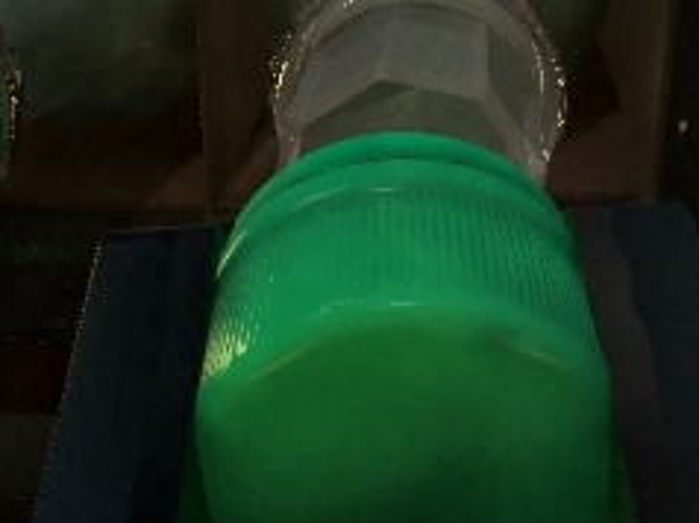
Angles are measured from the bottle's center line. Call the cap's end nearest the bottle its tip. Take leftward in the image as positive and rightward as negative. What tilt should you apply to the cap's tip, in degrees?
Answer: -5.9°
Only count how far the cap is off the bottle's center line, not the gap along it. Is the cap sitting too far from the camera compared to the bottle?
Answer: Yes
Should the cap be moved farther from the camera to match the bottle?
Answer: No
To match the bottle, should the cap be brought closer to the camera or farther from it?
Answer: Closer
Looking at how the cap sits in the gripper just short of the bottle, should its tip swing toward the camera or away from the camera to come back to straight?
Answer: Its tip should swing 4.2° away from the camera.
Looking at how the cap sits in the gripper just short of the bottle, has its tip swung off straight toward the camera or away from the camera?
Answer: Its tip has swung 4.2° toward the camera.
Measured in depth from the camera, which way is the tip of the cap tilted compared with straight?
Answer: Toward the camera
